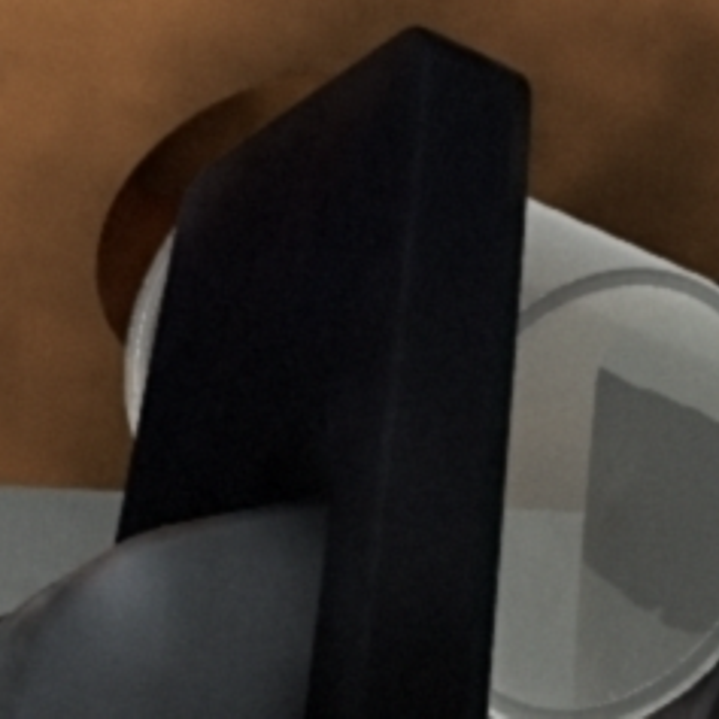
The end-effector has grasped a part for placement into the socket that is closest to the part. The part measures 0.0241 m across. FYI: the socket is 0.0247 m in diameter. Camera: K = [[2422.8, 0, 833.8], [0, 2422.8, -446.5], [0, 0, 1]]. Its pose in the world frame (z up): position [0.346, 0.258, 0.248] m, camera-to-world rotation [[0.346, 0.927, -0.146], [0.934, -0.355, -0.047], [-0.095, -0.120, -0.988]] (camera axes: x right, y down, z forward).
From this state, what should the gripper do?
Swing the part's tail end 20 deg left and 20 deg away from the camera, pivoting on its leading end. Then guide it straight in.
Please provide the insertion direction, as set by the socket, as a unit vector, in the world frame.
[-0.60, -0.22, -0.77]
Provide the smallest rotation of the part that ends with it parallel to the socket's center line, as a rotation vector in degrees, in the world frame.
[17, 13, -17]
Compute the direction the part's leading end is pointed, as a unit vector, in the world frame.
[-0.29, -0.60, -0.75]
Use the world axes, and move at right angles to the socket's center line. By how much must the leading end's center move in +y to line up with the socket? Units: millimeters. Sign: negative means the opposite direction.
0.3
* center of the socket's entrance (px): x=303, y=242
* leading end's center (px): x=323, y=336
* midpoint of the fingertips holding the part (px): x=565, y=216
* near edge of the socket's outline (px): x=264, y=83
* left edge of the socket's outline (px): x=100, y=304
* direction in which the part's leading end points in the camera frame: [-0.59, 0.03, 0.81]
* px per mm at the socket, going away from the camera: 12.8
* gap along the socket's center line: 8.4 mm
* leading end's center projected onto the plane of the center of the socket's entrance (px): x=301, y=247
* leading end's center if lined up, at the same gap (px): x=324, y=331
